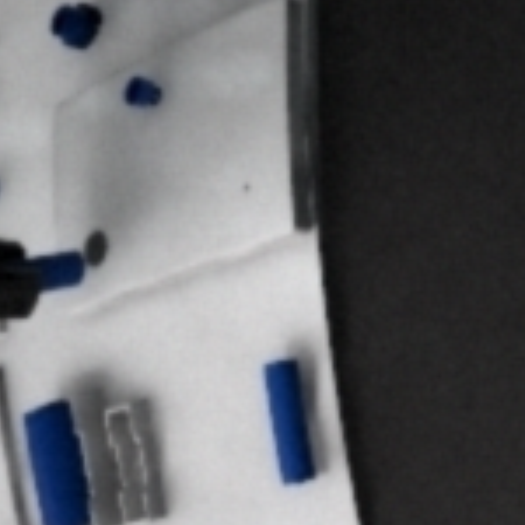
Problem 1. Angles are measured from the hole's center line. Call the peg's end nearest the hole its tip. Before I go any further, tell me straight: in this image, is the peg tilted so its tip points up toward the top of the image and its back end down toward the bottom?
Yes

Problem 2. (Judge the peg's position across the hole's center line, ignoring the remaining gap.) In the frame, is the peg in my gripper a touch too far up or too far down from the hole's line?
down

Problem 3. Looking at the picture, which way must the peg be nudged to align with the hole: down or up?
Up
